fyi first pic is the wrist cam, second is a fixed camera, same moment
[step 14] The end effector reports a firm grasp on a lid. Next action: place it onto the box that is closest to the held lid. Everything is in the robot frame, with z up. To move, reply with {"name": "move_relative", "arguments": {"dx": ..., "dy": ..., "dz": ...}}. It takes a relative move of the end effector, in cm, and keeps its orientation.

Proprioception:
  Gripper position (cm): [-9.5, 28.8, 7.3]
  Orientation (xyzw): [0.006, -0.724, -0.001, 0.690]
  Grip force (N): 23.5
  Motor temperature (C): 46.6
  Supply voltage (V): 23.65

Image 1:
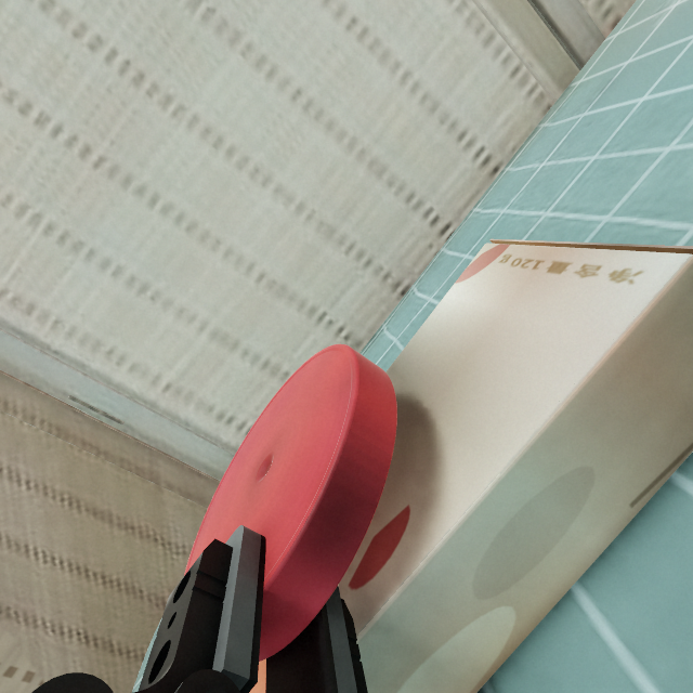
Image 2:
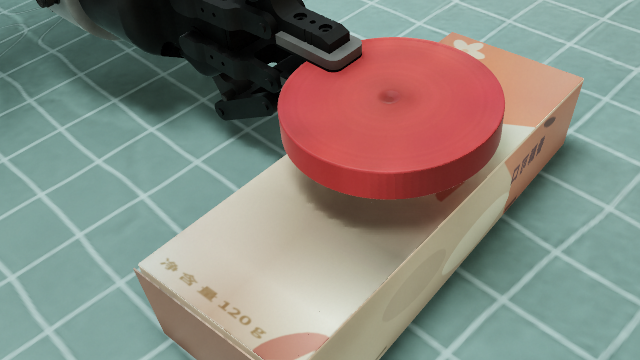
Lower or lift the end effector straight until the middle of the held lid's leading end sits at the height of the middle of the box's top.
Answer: {"name": "move_relative", "arguments": {"dx": 0.0, "dy": 0.0, "dz": -1.9}}

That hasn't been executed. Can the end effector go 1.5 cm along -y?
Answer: {"name": "move_relative", "arguments": {"dx": 0.0, "dy": -1.5, "dz": 0.0}}
